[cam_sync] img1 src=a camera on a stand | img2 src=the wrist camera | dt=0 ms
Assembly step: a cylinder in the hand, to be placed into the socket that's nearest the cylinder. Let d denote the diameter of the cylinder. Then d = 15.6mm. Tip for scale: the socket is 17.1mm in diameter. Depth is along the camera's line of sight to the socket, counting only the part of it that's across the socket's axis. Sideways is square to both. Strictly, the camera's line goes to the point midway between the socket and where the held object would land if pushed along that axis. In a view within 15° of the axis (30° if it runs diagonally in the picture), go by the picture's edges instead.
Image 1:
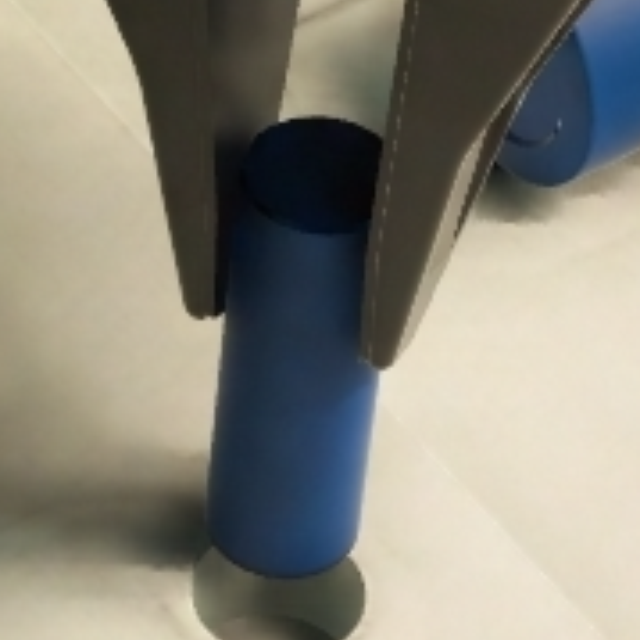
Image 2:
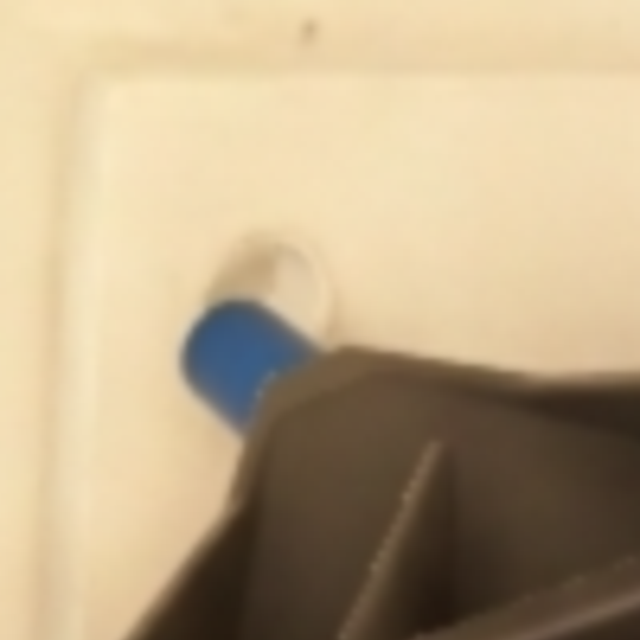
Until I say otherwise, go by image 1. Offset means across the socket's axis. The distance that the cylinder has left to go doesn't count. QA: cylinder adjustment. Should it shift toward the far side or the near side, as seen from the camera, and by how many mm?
Near side, 7.6 mm

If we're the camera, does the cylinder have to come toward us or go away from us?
toward us
